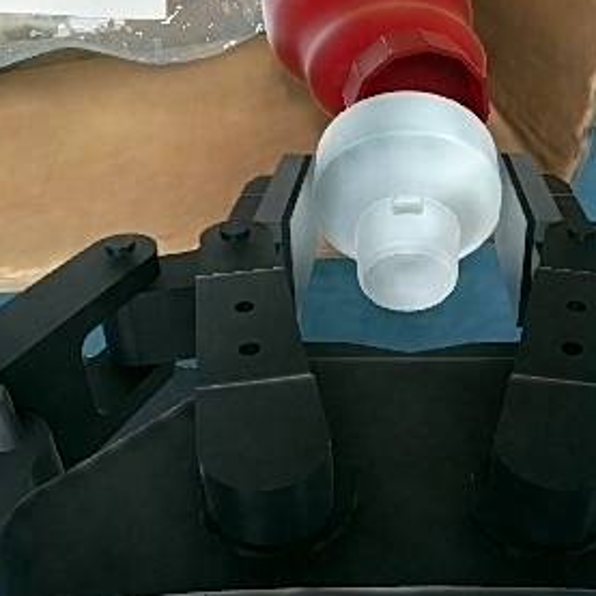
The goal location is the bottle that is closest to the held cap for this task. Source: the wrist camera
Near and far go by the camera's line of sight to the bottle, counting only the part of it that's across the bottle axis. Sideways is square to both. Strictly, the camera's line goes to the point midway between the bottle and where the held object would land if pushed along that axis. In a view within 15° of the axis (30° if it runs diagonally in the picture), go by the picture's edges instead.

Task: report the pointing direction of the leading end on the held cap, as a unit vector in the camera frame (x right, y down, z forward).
[0.04, -0.63, 0.78]
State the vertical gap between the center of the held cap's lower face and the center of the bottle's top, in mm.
15.3 mm
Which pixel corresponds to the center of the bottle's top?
(422, 113)
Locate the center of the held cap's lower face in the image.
(406, 164)
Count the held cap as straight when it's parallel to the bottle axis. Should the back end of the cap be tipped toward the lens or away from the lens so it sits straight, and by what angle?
Toward the lens, 5.3°
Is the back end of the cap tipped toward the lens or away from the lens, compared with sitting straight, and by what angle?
Away from the lens, 5.3°
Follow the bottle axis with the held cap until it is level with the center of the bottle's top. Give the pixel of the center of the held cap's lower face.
(393, 134)
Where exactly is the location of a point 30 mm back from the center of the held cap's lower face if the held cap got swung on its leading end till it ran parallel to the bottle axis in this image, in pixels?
(439, 239)
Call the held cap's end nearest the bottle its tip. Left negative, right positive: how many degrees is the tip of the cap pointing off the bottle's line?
14.8°
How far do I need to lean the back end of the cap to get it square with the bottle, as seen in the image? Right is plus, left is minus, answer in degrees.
14.8°
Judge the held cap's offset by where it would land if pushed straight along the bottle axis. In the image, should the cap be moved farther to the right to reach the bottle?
Yes
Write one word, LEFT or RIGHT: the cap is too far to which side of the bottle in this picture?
LEFT
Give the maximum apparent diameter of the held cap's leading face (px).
179 px
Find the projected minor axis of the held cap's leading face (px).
137 px
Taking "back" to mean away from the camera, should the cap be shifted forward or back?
forward
